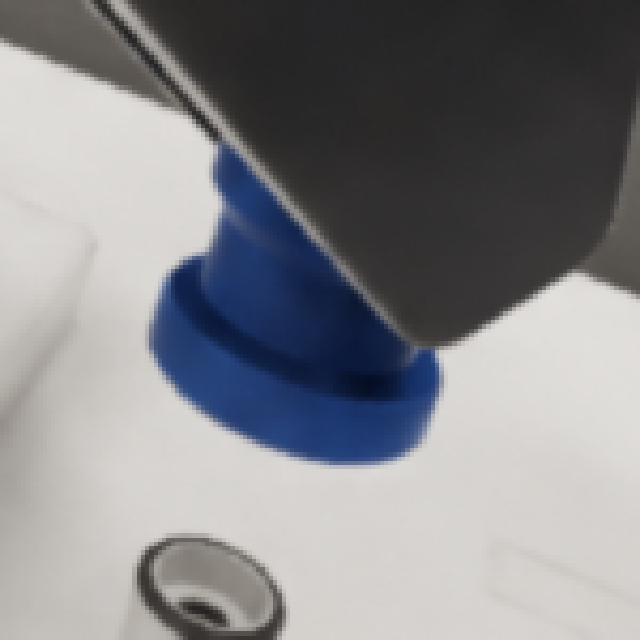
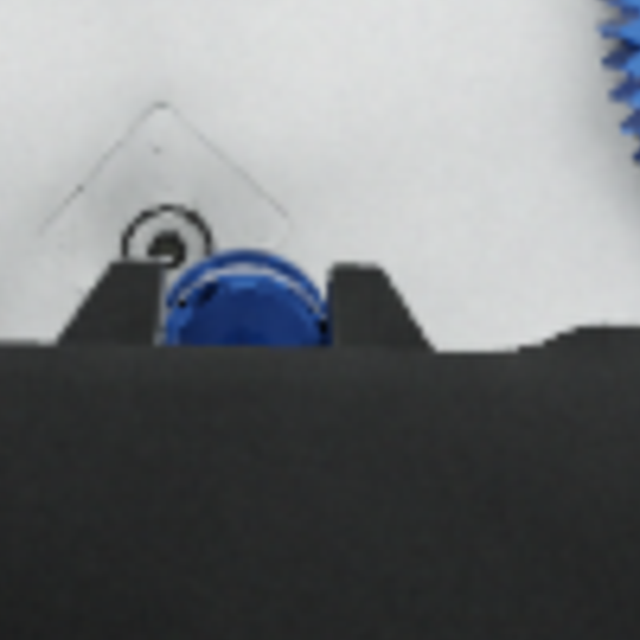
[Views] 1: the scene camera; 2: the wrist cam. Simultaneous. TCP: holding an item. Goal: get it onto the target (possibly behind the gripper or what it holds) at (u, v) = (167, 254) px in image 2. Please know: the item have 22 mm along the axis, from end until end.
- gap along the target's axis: 16.1 mm
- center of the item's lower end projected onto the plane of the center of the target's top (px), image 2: (234, 308)
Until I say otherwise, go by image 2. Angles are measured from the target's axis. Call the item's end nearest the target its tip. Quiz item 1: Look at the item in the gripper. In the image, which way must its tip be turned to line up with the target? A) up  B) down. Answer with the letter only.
A
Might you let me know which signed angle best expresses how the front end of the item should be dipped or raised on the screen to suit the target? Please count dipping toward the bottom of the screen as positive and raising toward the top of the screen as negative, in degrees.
-2°
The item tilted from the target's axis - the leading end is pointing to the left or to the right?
right
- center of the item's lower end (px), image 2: (244, 338)
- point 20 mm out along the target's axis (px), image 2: (172, 285)
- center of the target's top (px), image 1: (213, 585)
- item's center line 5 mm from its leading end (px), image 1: (315, 288)
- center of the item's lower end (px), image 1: (284, 383)
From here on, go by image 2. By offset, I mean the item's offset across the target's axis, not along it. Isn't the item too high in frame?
No
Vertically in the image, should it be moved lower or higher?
Higher
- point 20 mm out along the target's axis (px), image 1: (327, 248)
